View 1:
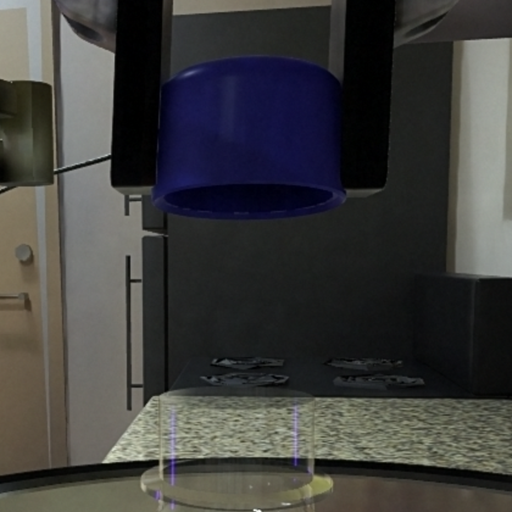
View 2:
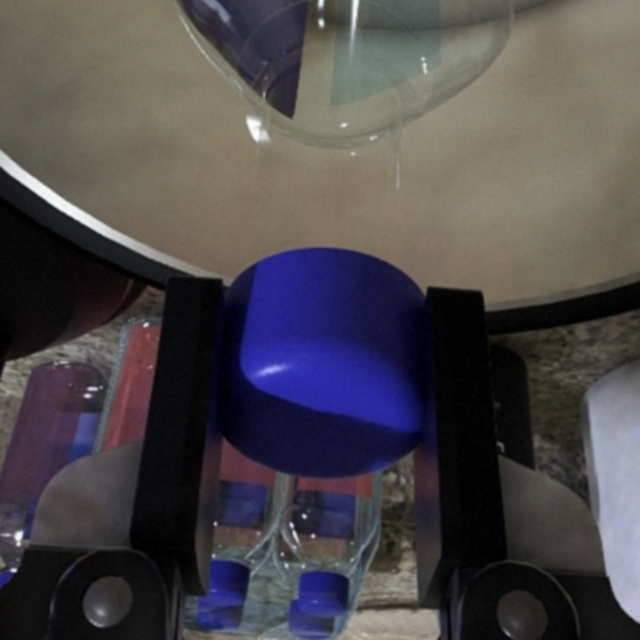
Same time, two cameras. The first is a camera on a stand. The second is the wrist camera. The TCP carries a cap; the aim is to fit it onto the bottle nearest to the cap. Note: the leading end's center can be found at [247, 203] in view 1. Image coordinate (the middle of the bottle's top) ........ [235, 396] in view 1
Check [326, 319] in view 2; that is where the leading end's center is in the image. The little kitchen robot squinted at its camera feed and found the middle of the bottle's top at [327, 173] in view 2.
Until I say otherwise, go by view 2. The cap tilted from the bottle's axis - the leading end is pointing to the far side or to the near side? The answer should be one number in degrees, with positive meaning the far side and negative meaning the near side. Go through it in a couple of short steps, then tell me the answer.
If it were straight, the cap would be seen about 57° from end-on
It's seen about 49° from end-on
Its rear end leans 57 - 49 = 8° to the near side, so its leading end points to the far side
Answer: +8
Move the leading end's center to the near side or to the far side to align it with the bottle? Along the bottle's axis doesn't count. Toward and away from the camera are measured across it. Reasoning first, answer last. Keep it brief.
View 2: leading end at [326, 319], bottle at [327, 173]
View 1: leading end at [247, 203], bottle at [235, 396]
Let g be the gap along the axis, d the offset away from view 2's camera, and s the offset to the right in view 2
s ≈ 1.7 mm
In view 2 it looks 21.8 mm out along the axis: 0.73 g + 0.68 d - 0.01 s = 21.8
In view 1 it looks 31.4 mm out along the axis: 0.99 g - 0.15 d = 31.4
Solving: g = 31.5 mm, d = -1.7 mm
Answer: Far side
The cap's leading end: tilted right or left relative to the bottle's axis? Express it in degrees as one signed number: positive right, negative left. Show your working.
Leading end at [326, 319]
20 mm back along its center line: [319, 432]
If it were straight, that would be at [316, 442]
The difference has a component of 1.7 px right
At about 7.39 px/mm, that's 1.7 / 7.39 = 0.2 mm
Its rear end leans asin(0.2 / 20) = 1° that way, so its leading end points left
Answer: -1
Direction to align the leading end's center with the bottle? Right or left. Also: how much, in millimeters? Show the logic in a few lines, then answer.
Leading end at [326, 319], bottle at [327, 173]
Gap along the axis ≈ 31.5 mm
Pushed straight on, it lands at [337, 166]
Its miss has a component of 9.8 px right
Scale that way ≈ 5.79 px/mm
Offset = 9.8 / 5.79 = 1.7 mm
Answer: 1.7 mm left
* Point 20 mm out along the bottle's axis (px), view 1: [236, 275]
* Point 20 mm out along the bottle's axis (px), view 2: [319, 265]
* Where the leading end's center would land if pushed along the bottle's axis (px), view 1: [246, 395]
